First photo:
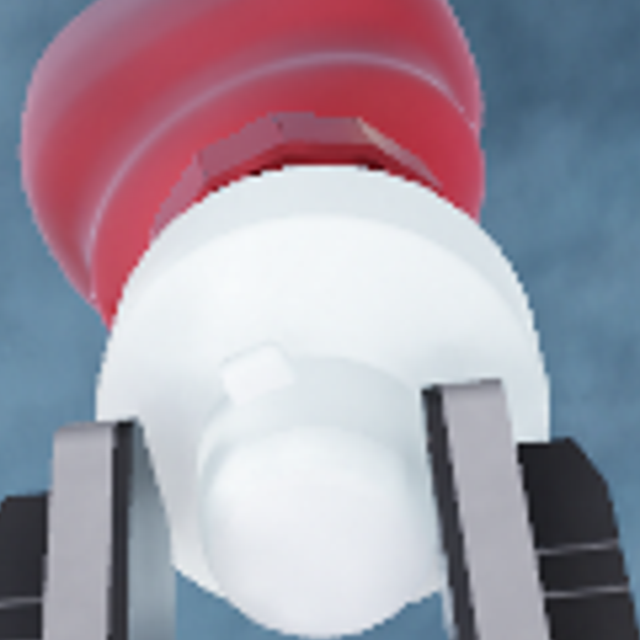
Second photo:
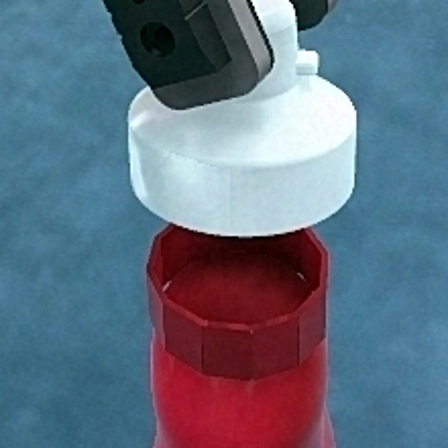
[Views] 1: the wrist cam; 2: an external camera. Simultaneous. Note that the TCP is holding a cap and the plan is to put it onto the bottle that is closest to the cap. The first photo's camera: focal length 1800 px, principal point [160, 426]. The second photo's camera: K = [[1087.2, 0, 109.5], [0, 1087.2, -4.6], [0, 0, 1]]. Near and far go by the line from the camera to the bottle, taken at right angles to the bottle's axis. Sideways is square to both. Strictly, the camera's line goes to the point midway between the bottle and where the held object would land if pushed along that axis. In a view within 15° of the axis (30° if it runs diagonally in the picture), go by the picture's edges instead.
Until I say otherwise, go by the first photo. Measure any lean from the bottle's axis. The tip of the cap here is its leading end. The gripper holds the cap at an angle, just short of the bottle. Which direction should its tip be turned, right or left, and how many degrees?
Left, 9 degrees
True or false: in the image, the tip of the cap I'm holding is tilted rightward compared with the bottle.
True
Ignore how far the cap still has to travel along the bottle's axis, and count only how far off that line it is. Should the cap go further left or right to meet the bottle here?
right
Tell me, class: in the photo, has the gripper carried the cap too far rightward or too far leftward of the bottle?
It has carried it too far leftward.
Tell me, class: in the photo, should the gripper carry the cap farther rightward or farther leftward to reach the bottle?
It should carry it farther rightward.
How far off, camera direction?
1 mm too close to the camera.
